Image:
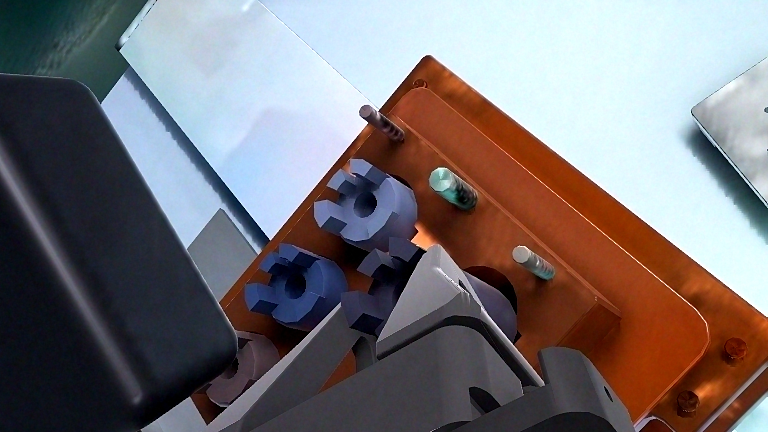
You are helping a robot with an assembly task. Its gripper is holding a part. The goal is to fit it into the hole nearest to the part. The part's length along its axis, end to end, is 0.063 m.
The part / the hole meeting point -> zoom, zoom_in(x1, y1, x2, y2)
zoom_in(300, 170, 560, 430)
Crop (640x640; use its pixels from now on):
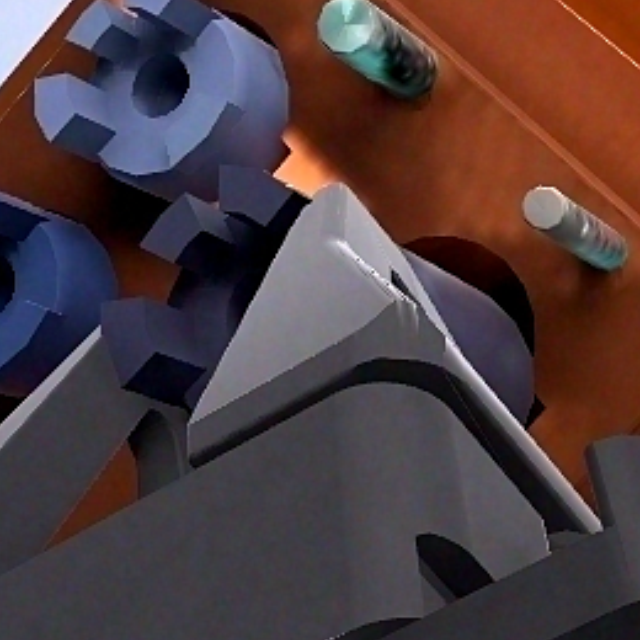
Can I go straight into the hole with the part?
Not yet. Shift the part 6.1 mm toward the top of the picture and 1.7 mm away from the viewer. Then slide it straight in.
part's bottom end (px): (437, 389)
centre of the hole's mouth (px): (446, 345)
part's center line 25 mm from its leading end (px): (358, 356)
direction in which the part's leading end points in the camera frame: [0.50, 0.29, 0.81]
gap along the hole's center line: 1.7 mm
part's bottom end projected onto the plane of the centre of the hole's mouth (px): (442, 391)
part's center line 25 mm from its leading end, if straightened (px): (360, 363)
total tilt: 2°
